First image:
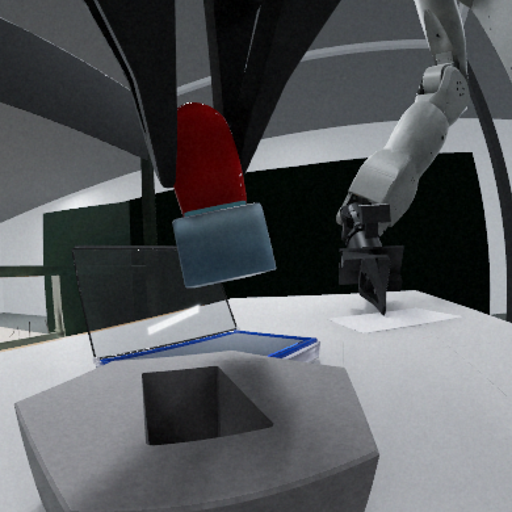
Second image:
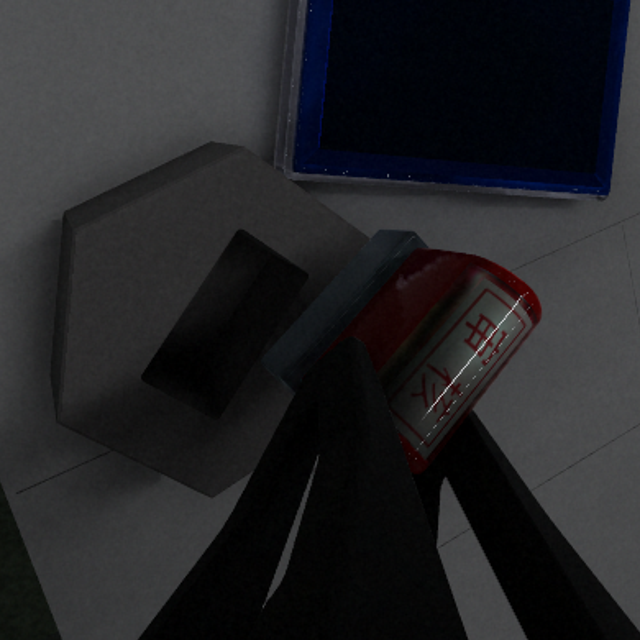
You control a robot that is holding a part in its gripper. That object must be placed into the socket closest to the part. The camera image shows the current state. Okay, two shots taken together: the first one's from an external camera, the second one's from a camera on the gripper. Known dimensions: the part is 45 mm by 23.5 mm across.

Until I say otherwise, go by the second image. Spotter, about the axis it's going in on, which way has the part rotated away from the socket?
Clockwise
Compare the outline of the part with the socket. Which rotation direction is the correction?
Counterclockwise
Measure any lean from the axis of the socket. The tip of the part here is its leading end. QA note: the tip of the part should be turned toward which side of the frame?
Left
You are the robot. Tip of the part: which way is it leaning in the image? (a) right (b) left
a
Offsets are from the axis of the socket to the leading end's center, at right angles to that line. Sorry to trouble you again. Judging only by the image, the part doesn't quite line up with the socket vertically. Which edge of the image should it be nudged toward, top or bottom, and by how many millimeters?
Bottom, 5.4 mm
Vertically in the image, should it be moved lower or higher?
Lower
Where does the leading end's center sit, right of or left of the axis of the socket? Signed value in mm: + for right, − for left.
23.6
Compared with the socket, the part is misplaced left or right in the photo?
Right
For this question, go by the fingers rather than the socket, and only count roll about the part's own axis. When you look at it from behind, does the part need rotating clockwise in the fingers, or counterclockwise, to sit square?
counterclockwise
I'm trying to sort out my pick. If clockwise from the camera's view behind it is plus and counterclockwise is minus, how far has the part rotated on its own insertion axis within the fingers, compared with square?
13°
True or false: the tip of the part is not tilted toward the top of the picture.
True
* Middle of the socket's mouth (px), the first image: (192, 394)
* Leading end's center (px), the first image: (226, 280)
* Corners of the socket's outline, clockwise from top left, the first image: (141, 372), (217, 365), (276, 426), (145, 446)
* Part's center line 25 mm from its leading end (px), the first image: (209, 206)
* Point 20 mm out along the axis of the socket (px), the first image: (188, 321)
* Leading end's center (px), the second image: (353, 324)
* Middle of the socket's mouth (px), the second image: (228, 324)
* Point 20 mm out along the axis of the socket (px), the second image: (251, 346)
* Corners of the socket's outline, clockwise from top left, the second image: (239, 226), (310, 274), (217, 421), (138, 379)
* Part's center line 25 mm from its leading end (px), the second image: (398, 342)
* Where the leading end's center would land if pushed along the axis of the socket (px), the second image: (307, 296)
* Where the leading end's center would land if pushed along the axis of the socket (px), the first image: (230, 368)
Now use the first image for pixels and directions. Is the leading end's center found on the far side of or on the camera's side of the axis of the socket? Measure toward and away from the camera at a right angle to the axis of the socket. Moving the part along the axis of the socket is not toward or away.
Far side
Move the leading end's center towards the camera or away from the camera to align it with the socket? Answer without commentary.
Towards
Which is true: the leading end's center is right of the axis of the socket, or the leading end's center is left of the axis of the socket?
Right
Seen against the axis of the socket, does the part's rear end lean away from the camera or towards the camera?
Away
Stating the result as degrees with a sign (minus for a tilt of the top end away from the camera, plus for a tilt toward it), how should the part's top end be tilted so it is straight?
+2°
